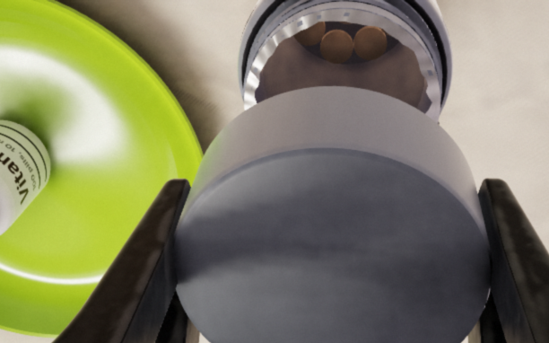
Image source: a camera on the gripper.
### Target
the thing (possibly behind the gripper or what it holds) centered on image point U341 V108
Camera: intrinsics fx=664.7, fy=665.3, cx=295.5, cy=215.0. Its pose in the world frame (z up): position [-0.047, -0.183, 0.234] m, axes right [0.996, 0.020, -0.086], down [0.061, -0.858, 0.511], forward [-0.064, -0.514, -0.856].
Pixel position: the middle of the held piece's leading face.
(332, 216)

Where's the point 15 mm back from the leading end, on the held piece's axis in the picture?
(328, 273)

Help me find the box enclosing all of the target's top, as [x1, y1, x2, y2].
[243, 9, 441, 195]

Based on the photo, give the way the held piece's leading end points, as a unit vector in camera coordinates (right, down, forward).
[0.08, -0.58, 0.81]

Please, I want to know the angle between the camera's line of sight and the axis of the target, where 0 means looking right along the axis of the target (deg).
22 deg

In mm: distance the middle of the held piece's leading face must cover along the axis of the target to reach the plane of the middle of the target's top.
30.4 mm

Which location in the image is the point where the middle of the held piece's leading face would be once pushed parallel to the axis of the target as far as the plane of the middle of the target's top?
(338, 143)

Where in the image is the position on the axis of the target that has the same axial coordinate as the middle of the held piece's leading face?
(336, 176)

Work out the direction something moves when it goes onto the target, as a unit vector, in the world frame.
[0.00, 0.00, -1.00]

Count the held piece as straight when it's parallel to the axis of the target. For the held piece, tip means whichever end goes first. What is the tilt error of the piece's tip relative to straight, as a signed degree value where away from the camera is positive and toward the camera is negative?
-5°

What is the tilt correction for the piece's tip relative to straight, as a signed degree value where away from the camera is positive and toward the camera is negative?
+5°

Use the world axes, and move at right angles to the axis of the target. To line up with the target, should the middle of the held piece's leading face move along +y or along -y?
+y

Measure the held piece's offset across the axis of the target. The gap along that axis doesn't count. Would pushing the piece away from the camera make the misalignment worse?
Yes

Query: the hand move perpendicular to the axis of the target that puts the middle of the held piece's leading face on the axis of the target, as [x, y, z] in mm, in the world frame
[0.2, 7.8, 0.0]
